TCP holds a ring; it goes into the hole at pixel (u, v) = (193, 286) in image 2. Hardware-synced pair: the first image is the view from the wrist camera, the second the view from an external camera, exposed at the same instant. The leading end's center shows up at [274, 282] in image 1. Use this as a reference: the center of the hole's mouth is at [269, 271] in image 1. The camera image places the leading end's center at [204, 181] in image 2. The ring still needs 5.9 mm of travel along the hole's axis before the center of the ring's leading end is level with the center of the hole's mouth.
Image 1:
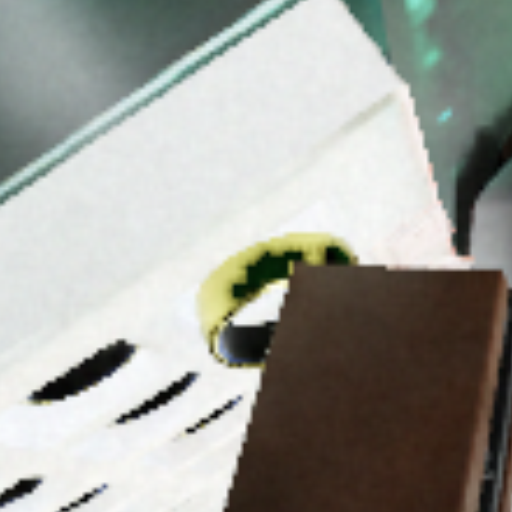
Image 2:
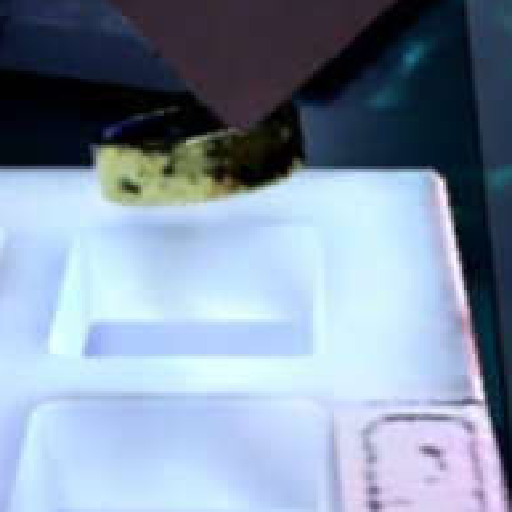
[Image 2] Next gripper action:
Swing the ring's rear end 8° right and 15° closer to the camera, pivoting on its leading end. Move the ring 0.0015 m left and 0.0135 m closer to the camera. Then push it straight in.
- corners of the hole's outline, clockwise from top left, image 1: [166, 305], [329, 194], [358, 241], [219, 336]
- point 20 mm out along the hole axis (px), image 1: [344, 381]
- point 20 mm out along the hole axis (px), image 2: [188, 117]
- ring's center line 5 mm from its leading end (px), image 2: [197, 138]
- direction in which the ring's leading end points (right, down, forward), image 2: [0.14, 0.97, 0.21]
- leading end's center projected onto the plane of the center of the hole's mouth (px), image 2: [205, 227]
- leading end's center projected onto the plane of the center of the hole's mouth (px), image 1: [251, 247]
